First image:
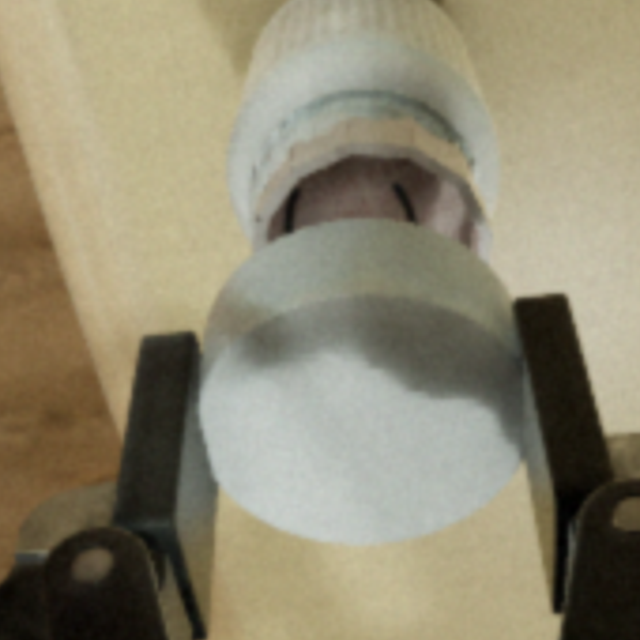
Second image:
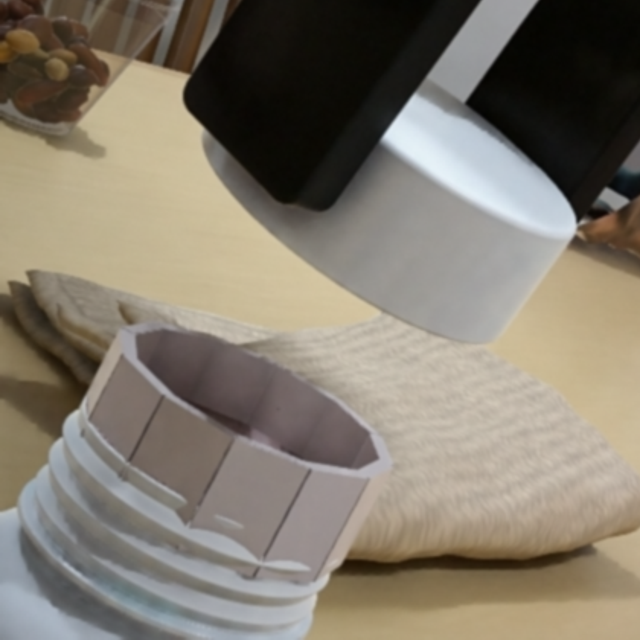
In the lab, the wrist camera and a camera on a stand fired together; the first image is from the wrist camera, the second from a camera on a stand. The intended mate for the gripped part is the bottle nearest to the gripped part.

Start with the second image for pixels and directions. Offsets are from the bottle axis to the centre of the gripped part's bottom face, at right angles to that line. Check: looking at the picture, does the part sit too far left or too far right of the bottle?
Too far right

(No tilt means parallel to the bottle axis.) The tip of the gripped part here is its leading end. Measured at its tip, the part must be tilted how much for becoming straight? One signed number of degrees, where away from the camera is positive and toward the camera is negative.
-5.8°

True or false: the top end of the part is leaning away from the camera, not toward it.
False

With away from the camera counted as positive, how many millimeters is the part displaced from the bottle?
-3.5 mm

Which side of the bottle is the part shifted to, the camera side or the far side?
The camera side, 3.5 mm.

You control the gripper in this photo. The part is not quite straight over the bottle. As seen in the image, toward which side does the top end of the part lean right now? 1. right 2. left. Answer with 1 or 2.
1

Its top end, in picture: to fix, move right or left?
left
